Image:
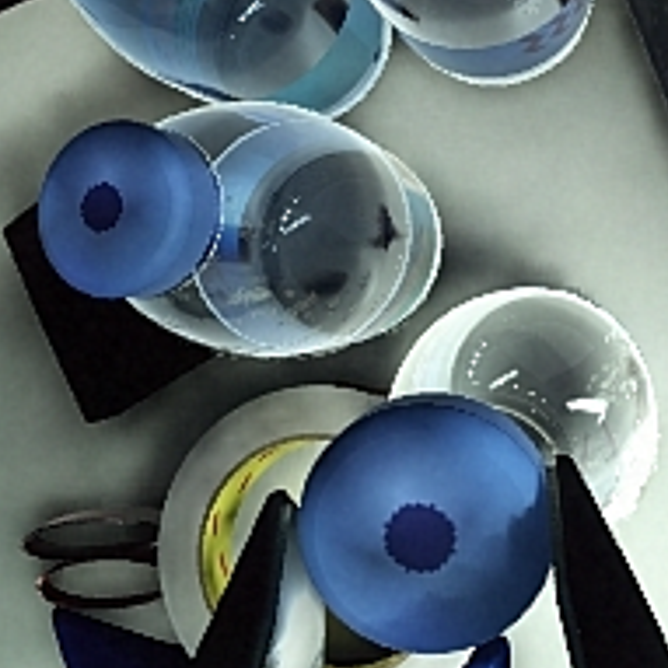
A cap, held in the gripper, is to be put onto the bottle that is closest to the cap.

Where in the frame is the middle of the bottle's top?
(489, 476)

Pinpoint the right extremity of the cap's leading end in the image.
(556, 513)

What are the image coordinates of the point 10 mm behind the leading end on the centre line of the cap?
(424, 533)

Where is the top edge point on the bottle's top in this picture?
(489, 381)

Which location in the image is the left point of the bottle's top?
(396, 473)

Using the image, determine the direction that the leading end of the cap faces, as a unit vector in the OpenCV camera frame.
[0.10, -0.20, 0.97]

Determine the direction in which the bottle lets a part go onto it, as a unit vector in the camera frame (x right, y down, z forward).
[0.16, -0.17, 0.97]

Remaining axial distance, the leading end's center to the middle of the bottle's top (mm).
Hard to tell when looking along the axis: roughly 29 to 45 mm. A side view would help.

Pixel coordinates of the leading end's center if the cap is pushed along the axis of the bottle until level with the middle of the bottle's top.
(477, 457)

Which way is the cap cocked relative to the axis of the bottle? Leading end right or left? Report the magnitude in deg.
left, 3.7 degrees

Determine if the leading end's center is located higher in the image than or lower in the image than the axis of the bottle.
higher

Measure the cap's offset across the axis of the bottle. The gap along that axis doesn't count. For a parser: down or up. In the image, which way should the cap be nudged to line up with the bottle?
down

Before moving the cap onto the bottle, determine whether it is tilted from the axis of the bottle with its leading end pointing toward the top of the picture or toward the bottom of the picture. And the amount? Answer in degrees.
up, 2.0 degrees
